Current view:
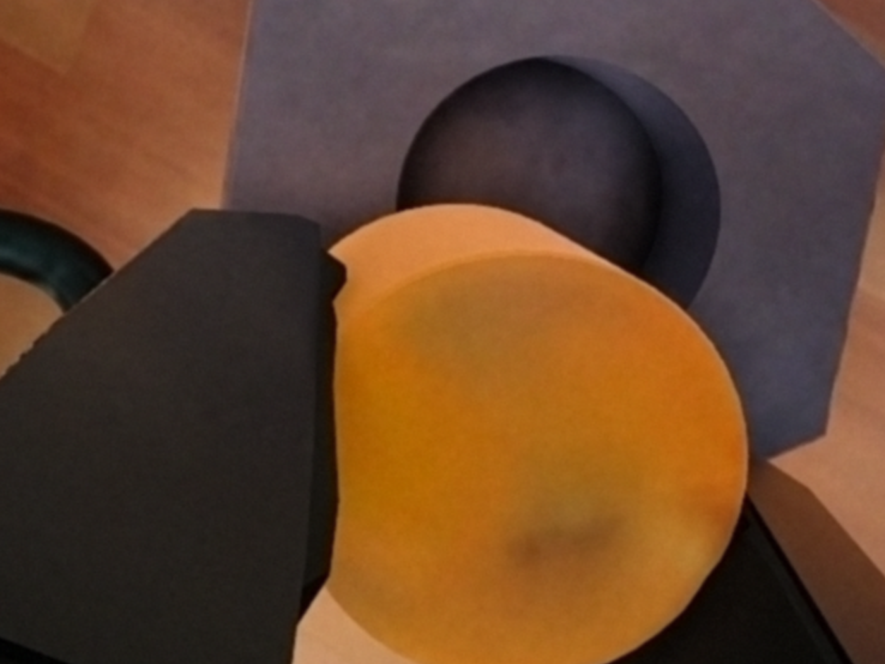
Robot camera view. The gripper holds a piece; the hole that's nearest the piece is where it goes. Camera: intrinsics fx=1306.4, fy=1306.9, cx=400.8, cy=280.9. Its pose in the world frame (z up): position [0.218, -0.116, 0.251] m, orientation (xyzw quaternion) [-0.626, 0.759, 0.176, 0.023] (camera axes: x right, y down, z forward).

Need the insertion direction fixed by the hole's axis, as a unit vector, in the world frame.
[0.00, 0.39, -0.92]
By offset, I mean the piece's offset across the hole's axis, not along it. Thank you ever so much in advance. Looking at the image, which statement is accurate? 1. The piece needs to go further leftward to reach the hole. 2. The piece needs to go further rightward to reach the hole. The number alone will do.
2
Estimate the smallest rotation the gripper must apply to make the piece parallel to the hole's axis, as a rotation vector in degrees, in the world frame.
[0, 1, 0]
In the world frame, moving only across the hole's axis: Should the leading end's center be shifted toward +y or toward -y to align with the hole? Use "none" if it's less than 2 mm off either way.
-y
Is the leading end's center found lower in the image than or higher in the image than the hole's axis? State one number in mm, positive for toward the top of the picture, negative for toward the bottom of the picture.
-10
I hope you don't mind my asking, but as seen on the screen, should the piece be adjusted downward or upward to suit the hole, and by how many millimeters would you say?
Upward, 10 mm
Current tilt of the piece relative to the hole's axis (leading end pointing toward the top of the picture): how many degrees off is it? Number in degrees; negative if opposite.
+1
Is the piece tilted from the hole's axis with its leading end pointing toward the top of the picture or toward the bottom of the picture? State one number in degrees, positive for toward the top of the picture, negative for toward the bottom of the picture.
+1
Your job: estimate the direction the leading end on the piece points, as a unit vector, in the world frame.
[0.02, 0.38, -0.92]
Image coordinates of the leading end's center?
(453, 370)
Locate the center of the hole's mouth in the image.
(560, 215)
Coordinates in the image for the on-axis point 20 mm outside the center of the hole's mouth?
(634, 246)
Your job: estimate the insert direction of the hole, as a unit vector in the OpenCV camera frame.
[-0.14, -0.16, 0.98]
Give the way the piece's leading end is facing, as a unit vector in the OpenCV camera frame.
[-0.13, -0.18, 0.98]
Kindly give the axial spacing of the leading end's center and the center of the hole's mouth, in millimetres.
11
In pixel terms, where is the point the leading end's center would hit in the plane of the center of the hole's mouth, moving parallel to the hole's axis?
(431, 341)
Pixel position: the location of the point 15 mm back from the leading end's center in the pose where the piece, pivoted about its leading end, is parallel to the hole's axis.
(494, 422)
